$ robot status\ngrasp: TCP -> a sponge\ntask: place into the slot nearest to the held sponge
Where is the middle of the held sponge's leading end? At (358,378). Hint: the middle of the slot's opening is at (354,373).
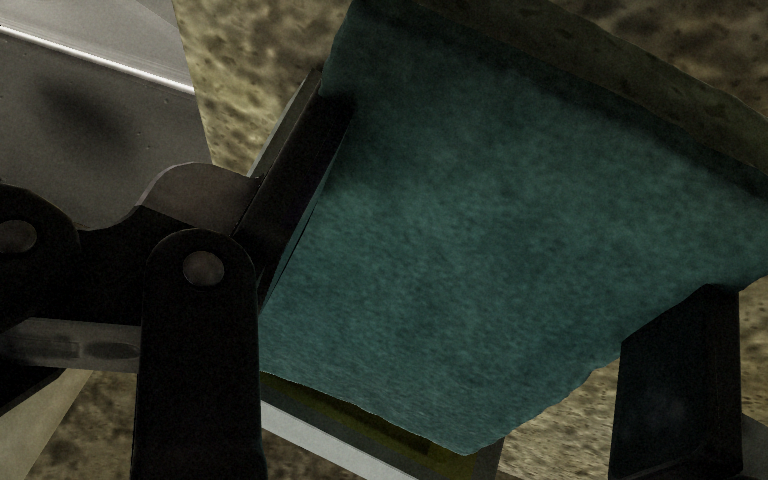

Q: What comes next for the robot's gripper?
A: Tilt the sponge's back end 13° toward the bottom of the picture and 3° to the far side, pivoting on its leading end. Move the sponge 1.8 mm toward the top of the picture and 3.9 mm to the far side. Then guide it straight in.

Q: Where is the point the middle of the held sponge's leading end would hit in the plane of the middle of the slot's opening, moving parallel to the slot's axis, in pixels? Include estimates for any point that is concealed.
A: (345,383)

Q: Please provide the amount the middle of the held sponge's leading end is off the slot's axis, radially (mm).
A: 4.3 mm
